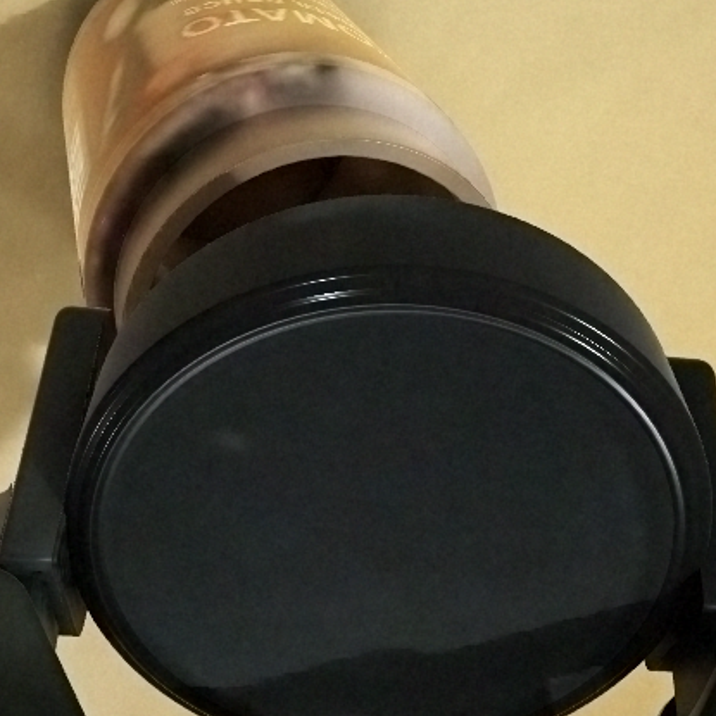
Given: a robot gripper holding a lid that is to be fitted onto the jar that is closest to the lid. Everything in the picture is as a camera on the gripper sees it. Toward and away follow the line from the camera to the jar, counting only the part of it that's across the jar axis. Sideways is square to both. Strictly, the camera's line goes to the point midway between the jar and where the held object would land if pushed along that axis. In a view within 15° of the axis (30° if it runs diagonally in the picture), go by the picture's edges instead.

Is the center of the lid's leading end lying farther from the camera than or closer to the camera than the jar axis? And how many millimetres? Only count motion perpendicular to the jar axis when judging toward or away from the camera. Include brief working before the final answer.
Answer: Leading end at (385, 468), jar at (329, 337)
Gap along the axis ≈ 42.5 mm
Pushed straight on, it lands at (311, 313)
Its miss has a component of 29.4 px closer to the camera
Scale that way ≈ 5.35 px/mm
Offset = 29.4 / 5.35 = 5.5 mm
Answer: 5.5 mm closer
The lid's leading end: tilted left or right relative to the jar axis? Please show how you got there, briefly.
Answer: Leading end at (385, 468)
10 mm back along its center line: (387, 519)
If it were straight, that would be at (408, 516)
The difference has a component of 20.0 px left
At about 8.35 px/mm, that's 20.0 / 8.35 = 2.4 mm
Its rear end leans asin(2.4 / 10) = 14° that way, so its leading end points right
Answer: Right
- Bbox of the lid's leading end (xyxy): [90, 194, 677, 666]
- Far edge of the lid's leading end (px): (470, 656)
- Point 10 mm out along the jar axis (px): (344, 368)
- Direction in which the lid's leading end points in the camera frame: [-0.01, -0.58, 0.81]
